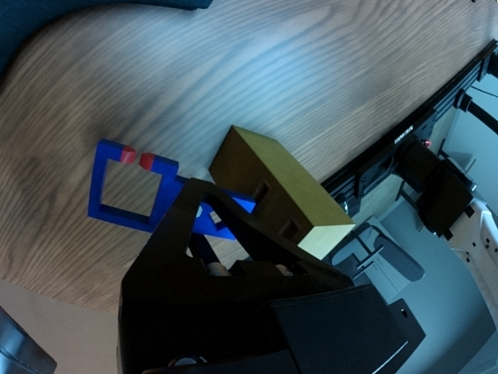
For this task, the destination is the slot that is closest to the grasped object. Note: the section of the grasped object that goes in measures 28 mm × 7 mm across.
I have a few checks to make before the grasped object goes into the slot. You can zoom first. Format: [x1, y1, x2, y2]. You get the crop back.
[70, 90, 320, 340]
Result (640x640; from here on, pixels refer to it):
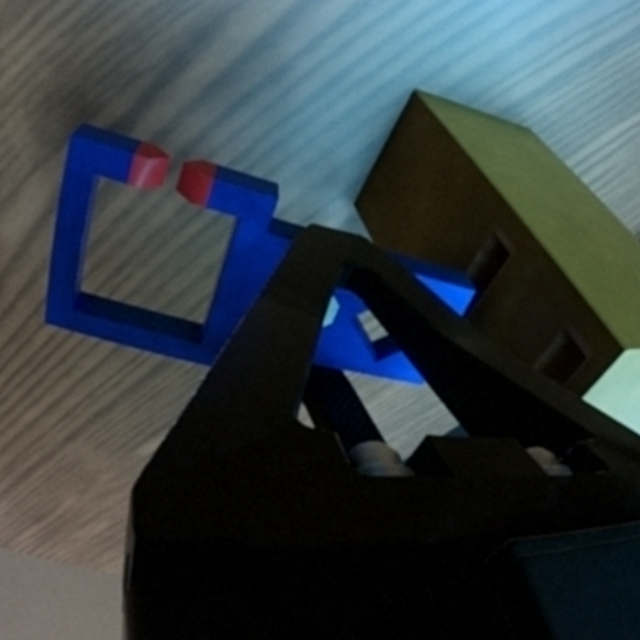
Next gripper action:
Tilt the grasped object's rear end 10° toward the bottom of the picture and 12° toward the viewer, pivoting on its leading end. Twist it 8° clockwise, as seen from its rear end. Move the grasped object 10 mm toward the top of the picture. Then push it straight in.
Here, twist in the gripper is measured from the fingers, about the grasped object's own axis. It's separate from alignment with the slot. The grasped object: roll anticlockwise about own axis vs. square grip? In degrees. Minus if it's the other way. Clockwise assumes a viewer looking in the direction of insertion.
7
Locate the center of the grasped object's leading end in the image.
[444, 331]
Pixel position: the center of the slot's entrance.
[470, 289]
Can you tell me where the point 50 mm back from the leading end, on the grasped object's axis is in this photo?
[227, 277]
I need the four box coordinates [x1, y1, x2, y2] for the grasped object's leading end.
[416, 273, 476, 386]
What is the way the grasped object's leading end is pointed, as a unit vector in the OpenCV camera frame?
[0.85, 0.26, 0.45]
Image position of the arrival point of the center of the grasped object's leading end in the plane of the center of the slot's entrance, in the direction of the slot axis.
[467, 331]
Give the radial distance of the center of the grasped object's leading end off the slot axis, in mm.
10 mm
